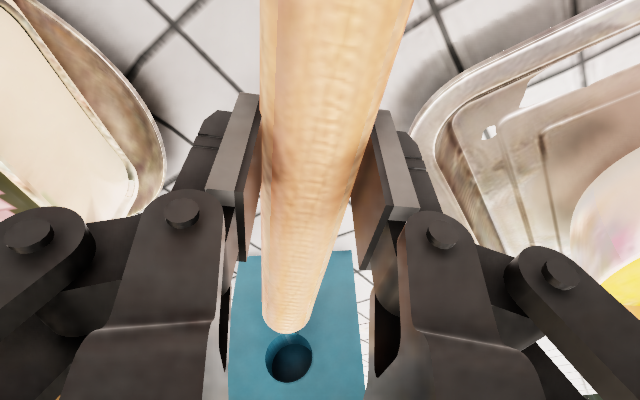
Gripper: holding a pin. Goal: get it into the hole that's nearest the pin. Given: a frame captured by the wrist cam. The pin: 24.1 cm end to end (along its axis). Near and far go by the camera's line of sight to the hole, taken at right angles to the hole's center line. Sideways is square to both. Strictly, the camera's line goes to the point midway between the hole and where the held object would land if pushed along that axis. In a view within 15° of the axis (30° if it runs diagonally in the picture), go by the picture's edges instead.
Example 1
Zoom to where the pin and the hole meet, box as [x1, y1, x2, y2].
[130, 160, 370, 400]
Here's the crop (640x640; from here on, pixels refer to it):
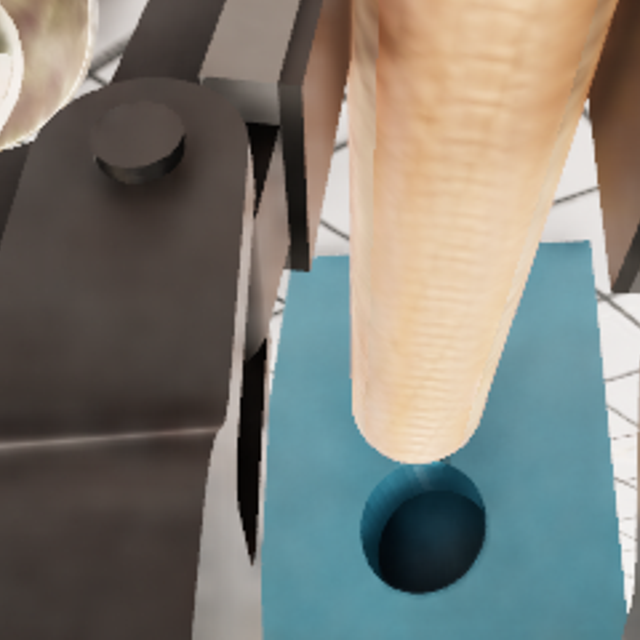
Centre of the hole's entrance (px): [423, 524]
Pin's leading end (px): [417, 402]
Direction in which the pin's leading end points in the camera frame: [-0.14, 0.63, 0.77]
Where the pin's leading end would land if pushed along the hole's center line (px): [435, 448]
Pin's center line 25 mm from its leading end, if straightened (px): [396, 346]
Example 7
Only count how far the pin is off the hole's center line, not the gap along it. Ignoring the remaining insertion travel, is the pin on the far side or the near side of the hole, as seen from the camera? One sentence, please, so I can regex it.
It is on the far side.
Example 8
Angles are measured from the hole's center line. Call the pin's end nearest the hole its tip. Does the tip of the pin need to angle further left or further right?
Further right
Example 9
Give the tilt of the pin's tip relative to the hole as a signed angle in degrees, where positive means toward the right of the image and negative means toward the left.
-10.4°
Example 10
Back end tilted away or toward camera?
toward
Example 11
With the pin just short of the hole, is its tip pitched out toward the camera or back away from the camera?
Back away from the camera
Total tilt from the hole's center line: 12.6°
